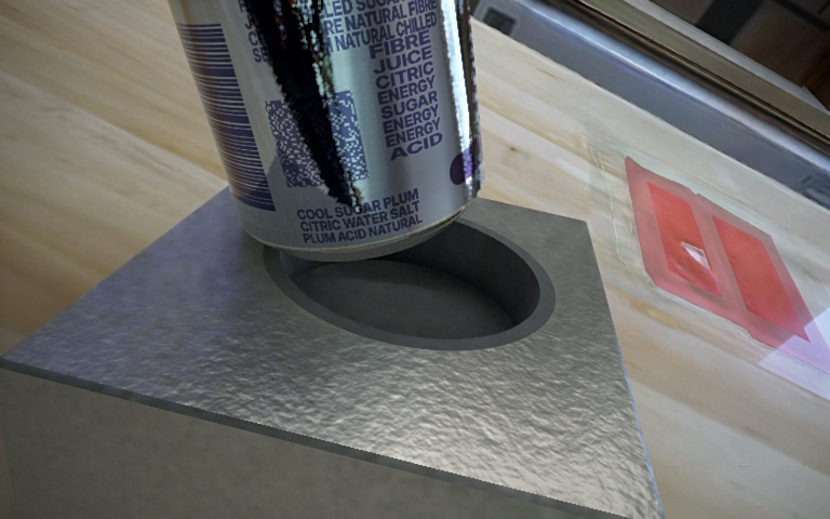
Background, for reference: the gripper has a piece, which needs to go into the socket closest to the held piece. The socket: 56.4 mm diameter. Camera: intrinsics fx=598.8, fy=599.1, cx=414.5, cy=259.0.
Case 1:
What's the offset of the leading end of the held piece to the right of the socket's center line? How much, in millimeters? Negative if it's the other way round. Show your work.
Leading end at [367, 209], socket at [412, 261]
Gap along the axis ≈ 7.1 mm
Pushed straight in, it lands at [362, 238]
Its miss has a component of 52.9 px to the left
Scale that way ≈ 4.51 px/mm
Offset = 52.9 / 4.51 = 11.7 mm
Answer: -11.7
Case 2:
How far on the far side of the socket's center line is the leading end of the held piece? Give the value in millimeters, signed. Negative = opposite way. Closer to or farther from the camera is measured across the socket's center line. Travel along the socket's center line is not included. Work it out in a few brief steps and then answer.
Leading end at [367, 209], socket at [412, 261]
Gap along the axis ≈ 7.1 mm
Pushed straight in, it lands at [362, 238]
Its miss has a component of 13.9 px further from the camera
Scale that way ≈ 2.03 px/mm
Offset = 13.9 / 2.03 = 6.8 mm
Answer: 6.8
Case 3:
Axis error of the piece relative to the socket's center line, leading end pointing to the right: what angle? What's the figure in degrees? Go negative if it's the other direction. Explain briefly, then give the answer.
Leading end at [367, 209]
30 mm back along its center line: [338, 73]
If it were straight, that would be at [388, 72]
The difference has a component of 48.3 px to the left
At about 5.11 px/mm, that's 48.3 / 5.11 = 9.5 mm
Its back end leans asin(9.5 / 30) = 18° that way, so its leading end points to the right
Answer: 18
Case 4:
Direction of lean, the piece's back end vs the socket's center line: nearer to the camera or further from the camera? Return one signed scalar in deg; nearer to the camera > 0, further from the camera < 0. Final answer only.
4
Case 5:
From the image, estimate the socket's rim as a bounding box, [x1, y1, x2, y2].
[280, 206, 540, 338]
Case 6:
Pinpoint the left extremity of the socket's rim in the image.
[283, 238]
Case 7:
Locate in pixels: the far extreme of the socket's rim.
[416, 211]
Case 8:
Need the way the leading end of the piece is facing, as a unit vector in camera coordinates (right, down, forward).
[0.15, 0.85, 0.51]
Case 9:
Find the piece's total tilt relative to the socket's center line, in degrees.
19°
